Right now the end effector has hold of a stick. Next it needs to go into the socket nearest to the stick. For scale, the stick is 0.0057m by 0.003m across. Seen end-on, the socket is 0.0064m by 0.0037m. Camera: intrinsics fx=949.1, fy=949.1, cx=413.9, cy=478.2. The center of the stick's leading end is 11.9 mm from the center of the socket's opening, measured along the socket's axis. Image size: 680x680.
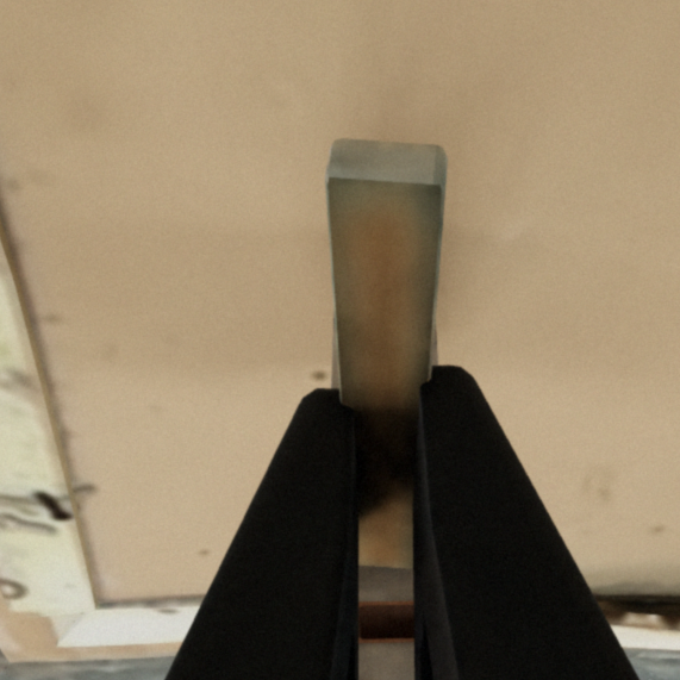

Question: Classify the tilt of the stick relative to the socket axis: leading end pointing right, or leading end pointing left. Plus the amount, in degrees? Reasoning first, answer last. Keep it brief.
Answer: Leading end at (384, 553)
30 mm back along its center line: (385, 340)
If it were straight, that would be at (377, 292)
The difference has a component of 6.9 px right
At about 16.53 px/mm, that's 6.9 / 16.53 = 0.4 mm
Its tail end leans asin(0.4 / 30) = 1° that way, so its leading end points left
Answer: 1° left
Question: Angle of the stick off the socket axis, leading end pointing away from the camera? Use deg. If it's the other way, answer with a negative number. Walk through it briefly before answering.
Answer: Leading end at (384, 553)
30 mm back along its center line: (385, 340)
If it were straight, that would be at (377, 292)
The difference has a component of 44.7 px toward the camera
At about 11.51 px/mm, that's 44.7 / 11.51 = 3.9 mm
Its tail end leans asin(3.9 / 30) = 7° that way, so its leading end points away from the camera
Answer: 7
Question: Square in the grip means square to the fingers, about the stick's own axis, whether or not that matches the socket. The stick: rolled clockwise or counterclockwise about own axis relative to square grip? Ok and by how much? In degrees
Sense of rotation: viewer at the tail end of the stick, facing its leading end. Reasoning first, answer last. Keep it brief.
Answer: Across its leading end, its midline runs from (352, 551) to (417, 556)
Square in the fingers, that would run from (351, 553) to (417, 553)
So it's rolled about 5° clockwise
Answer: 5° clockwise
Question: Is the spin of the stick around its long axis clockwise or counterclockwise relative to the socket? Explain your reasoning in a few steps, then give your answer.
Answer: Across its leading end, its midline runs from (352, 551) to (417, 556)
Matched to the socket, that would run from (351, 554) to (417, 553)
So it's rolled about 5° clockwise
Answer: Clockwise
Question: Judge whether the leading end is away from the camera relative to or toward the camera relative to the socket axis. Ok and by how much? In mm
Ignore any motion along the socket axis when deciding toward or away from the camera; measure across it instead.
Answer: 0.2 mm away
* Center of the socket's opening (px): (389, 621)
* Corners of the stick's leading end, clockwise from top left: (353, 535), (418, 540), (416, 571), (350, 567)
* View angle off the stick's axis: 25°
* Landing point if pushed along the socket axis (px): (386, 619)
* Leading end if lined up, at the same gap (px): (388, 555)
